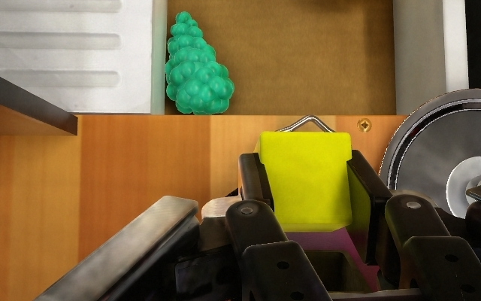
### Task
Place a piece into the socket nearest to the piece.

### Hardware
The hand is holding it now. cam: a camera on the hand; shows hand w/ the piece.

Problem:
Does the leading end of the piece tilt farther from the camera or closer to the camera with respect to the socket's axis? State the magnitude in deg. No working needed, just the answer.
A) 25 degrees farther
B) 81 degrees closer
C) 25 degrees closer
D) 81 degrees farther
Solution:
C

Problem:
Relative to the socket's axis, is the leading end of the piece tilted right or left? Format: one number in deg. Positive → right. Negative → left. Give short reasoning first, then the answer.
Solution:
Leading end at x=300, y=228
20 mm back along its center line: x=298, y=168
If it were straight, that would be at x=303, y=169
The difference has a component of 5.4 px left
At about 3.04 px/mm, that's 5.4 / 3.04 = 1.8 mm
Its back end leans asin(1.8 / 20) = 5° that way, so its leading end points right
Answer: 5

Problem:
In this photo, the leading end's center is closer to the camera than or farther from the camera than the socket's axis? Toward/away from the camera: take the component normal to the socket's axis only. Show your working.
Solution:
Leading end at x=300, y=228, socket at x=307, y=269
Gap along the axis ≈ 17.4 mm
Pushed straight in, it lands at x=298, y=277
Its miss has a component of 8.5 px closer to the camera
Scale that way ≈ 1.24 px/mm
Offset = 8.5 / 1.24 = 6.9 mm
Answer: closer
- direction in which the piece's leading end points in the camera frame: [0.01, 0.97, -0.25]
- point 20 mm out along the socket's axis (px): x=310, y=214
